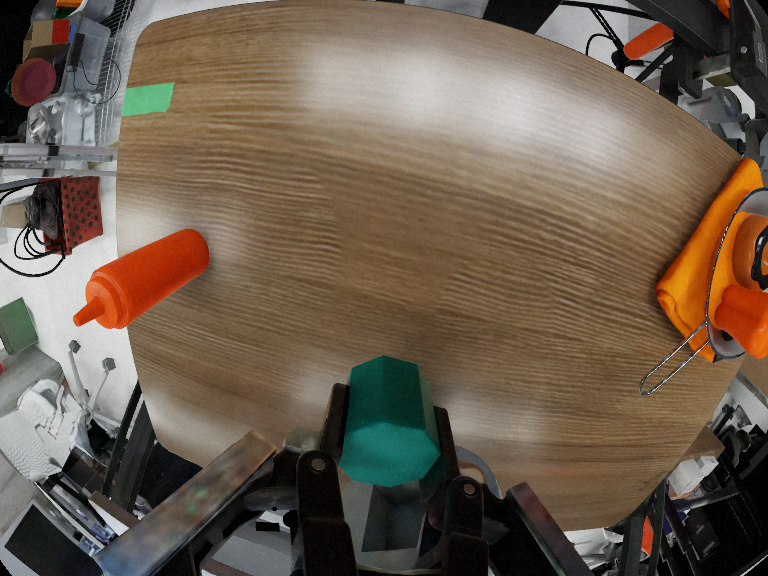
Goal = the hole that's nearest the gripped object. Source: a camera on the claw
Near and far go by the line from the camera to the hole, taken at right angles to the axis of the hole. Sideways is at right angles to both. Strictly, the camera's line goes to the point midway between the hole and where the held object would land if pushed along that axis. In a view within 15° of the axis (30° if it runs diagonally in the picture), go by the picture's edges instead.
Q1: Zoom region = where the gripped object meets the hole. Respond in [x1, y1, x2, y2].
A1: [310, 316, 570, 576]
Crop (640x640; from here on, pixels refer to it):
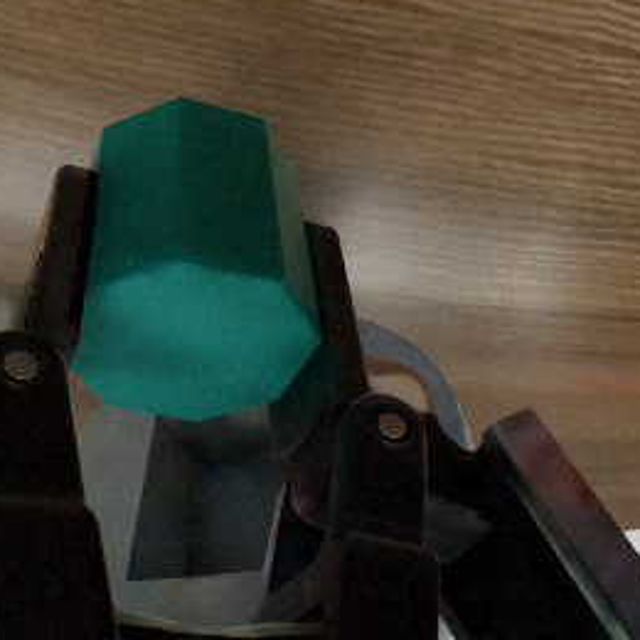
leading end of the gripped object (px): (235, 321)
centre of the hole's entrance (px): (233, 479)
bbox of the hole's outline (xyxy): [125, 376, 334, 581]
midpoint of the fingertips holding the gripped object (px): (187, 229)
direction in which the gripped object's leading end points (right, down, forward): [0.45, 0.83, 0.33]
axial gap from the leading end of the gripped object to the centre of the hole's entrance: 30.9 mm
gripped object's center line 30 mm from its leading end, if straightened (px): (161, 204)
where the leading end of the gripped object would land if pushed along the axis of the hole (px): (294, 412)

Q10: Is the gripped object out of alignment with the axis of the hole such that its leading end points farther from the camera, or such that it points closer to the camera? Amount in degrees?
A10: farther, 3°

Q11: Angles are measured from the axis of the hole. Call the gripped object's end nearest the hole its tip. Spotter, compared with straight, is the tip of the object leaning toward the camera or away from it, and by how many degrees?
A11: Away from the camera, 3°

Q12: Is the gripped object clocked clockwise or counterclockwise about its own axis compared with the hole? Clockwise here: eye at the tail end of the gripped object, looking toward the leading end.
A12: counterclockwise

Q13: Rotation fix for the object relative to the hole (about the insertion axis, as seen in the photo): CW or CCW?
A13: CW

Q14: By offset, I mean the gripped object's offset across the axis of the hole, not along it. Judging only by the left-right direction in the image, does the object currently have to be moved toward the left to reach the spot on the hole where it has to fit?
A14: Yes

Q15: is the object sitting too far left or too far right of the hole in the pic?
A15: too far right

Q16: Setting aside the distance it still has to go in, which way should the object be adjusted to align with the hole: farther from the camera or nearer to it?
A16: Nearer

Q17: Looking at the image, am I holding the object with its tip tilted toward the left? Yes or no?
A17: No

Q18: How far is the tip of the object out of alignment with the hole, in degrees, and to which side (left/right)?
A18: 3 degrees, right

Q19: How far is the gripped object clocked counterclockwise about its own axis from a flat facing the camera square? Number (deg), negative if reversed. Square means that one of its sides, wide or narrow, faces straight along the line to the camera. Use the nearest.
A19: -24
